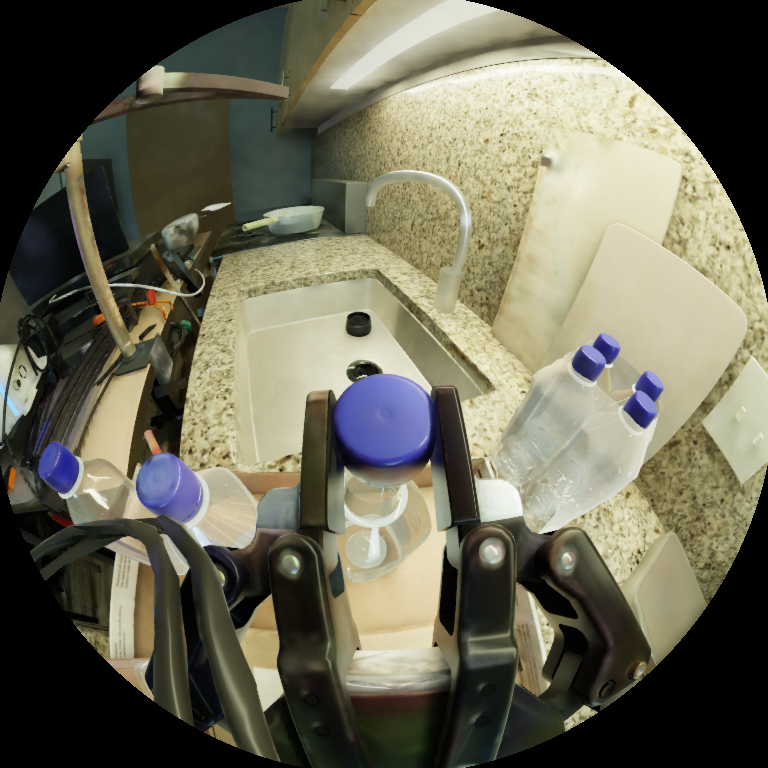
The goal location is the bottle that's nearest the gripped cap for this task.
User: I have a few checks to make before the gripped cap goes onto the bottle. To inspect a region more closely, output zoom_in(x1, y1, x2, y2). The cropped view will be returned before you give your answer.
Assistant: zoom_in(300, 350, 460, 510)
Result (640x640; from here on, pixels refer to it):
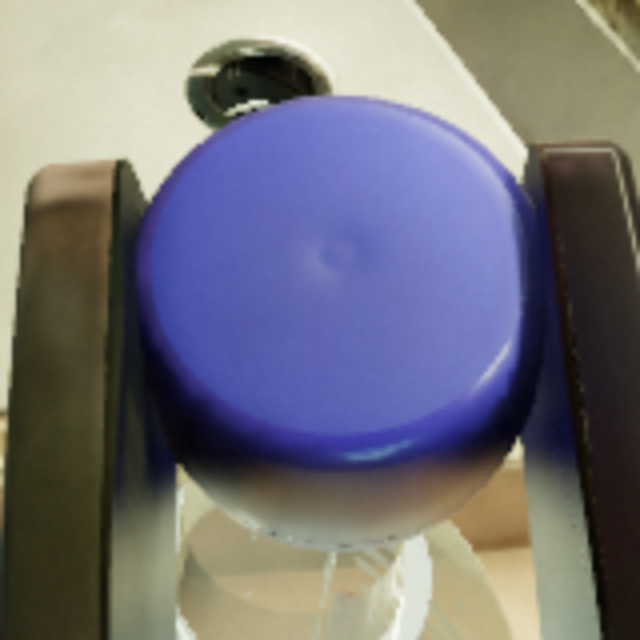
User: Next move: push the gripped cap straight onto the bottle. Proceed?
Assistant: No. Tilt the gripped cap's upper end 4 degrees right and 11 degrees farther from the camera, pivoting on its leading end. Shift the gripped cap 3 mm left. Then guide it straight on.
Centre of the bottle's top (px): x=295, y=505
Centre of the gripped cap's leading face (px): x=341, y=380
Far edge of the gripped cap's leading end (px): x=357, y=226
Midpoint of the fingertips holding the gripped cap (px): x=336, y=207
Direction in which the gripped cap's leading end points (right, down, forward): [0.01, 0.57, 0.82]
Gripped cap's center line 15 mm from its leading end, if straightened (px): x=358, y=269
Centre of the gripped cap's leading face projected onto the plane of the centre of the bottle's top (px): x=323, y=507
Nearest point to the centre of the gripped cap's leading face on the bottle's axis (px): x=307, y=378
